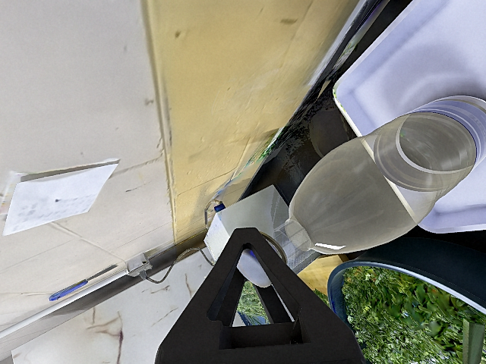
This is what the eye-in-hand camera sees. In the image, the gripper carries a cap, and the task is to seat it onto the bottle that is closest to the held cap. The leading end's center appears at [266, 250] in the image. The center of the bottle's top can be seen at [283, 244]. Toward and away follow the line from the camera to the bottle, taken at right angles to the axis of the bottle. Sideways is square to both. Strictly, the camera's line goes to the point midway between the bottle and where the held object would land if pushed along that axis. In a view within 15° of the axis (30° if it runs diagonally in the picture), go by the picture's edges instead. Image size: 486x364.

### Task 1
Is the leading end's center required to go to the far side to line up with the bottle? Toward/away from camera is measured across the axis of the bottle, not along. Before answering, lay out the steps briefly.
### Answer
Leading end at [266, 250], bottle at [283, 244]
Gap along the axis ≈ 16.7 mm
Pushed straight on, it lands at [284, 238]
Its miss has a component of 4.2 px to the near side
Scale that way ≈ 0.64 px/mm
Offset = 4.2 / 0.64 = 6.6 mm
Answer: yes

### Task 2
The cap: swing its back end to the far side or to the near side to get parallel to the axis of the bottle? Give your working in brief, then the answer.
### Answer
Leading end at [266, 250]
10 mm back along its center line: [257, 260]
If it were straight, that would be at [254, 257]
The difference has a component of 0.8 px to the near side
At about 0.5 px/mm, that's 0.8 / 0.5 = 1.6 mm
Its back end leans asin(1.6 / 10) = 9° that way, so its leading end points to the far side
Answer: far side

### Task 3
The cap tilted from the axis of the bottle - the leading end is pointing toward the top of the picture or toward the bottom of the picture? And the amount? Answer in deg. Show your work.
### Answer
Leading end at [266, 250]
10 mm back along its center line: [257, 260]
If it were straight, that would be at [254, 257]
The difference has a component of 4.0 px toward the bottom of the picture
At about 1.62 px/mm, that's 4.0 / 1.62 = 2.5 mm
Its back end leans asin(2.5 / 10) = 14° that way, so its leading end points toward the top of the picture
Answer: up, 14 deg
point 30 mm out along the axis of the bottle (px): [250, 266]
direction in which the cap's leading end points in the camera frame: [0.62, -0.47, 0.62]
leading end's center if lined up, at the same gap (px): [265, 256]
